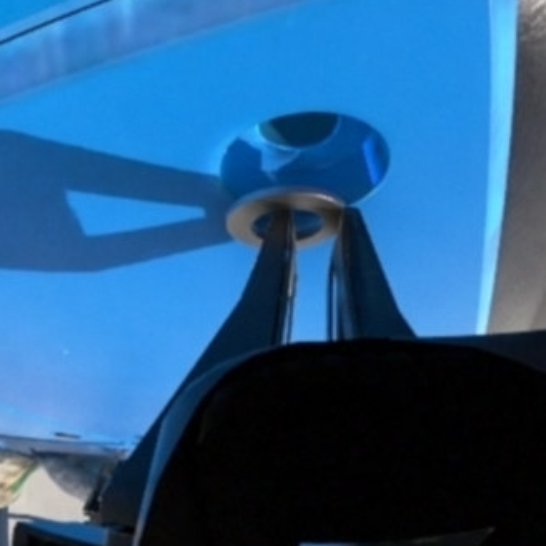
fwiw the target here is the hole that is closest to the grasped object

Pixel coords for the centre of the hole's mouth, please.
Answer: [305, 171]
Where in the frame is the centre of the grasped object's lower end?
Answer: [286, 216]
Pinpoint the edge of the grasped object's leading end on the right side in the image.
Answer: [346, 210]
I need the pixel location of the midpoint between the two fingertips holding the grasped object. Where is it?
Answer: [313, 222]
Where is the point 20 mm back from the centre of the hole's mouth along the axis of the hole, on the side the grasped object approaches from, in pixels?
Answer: [316, 246]
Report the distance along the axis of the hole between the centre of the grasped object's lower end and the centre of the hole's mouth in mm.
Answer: 3.7 mm
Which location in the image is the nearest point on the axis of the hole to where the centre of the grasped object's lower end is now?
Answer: [307, 184]
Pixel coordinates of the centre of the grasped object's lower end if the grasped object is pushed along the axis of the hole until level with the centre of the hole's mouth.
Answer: [285, 204]
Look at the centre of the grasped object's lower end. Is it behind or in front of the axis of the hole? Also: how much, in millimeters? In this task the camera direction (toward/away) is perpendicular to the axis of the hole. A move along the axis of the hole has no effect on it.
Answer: 12.8 mm behind
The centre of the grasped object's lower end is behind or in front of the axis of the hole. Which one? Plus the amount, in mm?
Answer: 12.8 mm behind
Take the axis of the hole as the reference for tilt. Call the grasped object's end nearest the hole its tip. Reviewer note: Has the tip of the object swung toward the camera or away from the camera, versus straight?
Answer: The tip has swung 3° toward the camera.
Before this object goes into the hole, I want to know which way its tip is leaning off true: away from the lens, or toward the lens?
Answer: Toward the lens
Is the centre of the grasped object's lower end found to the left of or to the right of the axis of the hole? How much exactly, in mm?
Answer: 5.9 mm left
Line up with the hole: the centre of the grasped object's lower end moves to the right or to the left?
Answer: Right
